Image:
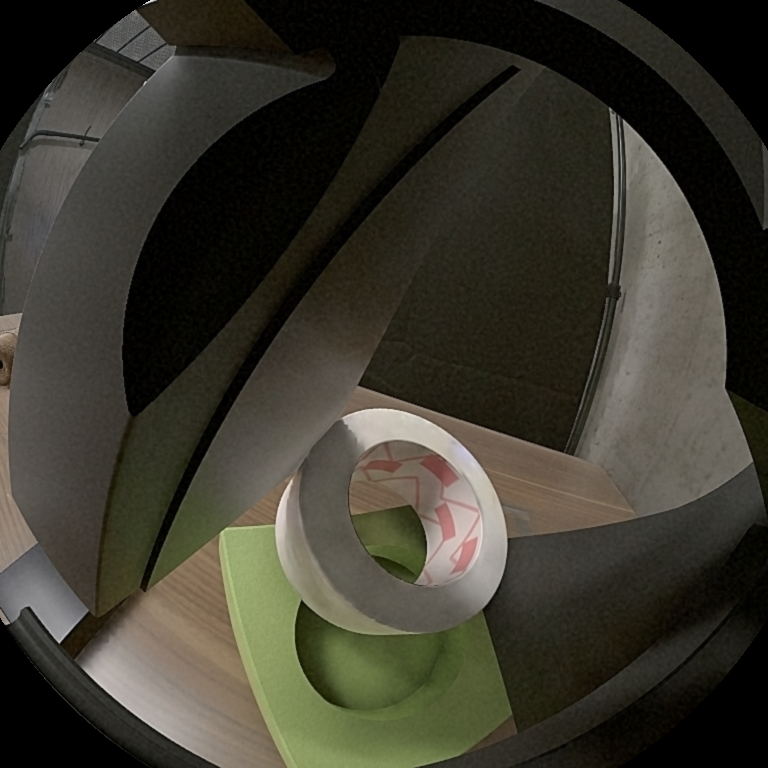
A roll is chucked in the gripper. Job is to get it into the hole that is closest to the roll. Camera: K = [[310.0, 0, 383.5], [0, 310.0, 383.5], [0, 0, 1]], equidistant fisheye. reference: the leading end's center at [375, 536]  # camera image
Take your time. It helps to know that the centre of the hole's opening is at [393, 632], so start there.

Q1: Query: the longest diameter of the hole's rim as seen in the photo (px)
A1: 176 px
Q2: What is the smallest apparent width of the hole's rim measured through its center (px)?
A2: 173 px
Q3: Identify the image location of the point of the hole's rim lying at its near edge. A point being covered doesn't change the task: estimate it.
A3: [297, 657]
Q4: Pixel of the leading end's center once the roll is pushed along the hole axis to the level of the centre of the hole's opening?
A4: [362, 543]
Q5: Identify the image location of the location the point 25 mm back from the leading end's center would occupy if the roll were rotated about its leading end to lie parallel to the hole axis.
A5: [416, 511]
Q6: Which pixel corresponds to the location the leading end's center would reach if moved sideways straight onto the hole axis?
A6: [409, 631]
